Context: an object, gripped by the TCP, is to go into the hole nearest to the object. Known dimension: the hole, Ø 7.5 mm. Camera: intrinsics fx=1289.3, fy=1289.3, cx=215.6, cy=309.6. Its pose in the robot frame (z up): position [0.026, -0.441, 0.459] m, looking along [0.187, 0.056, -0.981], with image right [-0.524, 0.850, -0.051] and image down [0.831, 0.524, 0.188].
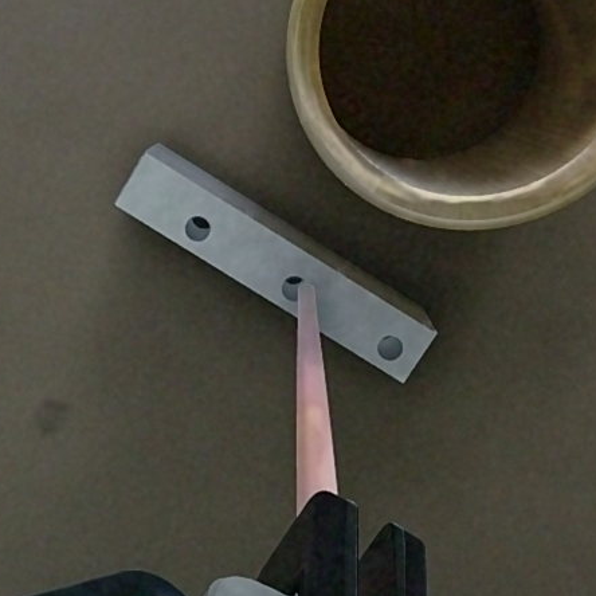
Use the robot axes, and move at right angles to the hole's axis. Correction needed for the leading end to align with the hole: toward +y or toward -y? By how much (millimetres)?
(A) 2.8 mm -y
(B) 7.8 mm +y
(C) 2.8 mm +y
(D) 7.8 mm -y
A
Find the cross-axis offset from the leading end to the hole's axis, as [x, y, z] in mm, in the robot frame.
[1.9, -2.8, 0.0]
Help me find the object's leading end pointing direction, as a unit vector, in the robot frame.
[-0.07, -0.04, -1.00]
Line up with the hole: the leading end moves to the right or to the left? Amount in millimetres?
left, 3.4 mm
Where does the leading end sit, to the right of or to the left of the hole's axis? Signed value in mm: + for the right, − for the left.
3.4
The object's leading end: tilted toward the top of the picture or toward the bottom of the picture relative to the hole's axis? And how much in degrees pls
up, 4°
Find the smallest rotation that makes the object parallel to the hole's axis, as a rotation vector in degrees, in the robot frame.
[2, -4, 0]
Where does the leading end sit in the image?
(306, 289)
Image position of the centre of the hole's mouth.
(294, 288)
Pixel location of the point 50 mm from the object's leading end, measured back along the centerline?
(308, 337)
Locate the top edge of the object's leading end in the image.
(306, 281)
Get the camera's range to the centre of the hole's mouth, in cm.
37.8 cm
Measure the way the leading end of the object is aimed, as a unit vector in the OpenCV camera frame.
[0.05, -0.26, 0.96]
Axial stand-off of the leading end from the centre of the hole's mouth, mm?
Can't tell exactly when looking along the axis: roughly 0 to 18 mm. A look from the side would settle it.
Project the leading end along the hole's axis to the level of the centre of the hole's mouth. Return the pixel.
(306, 288)
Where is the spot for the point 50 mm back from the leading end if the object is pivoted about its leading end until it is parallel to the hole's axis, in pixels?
(309, 323)
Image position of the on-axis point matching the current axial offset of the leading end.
(294, 289)
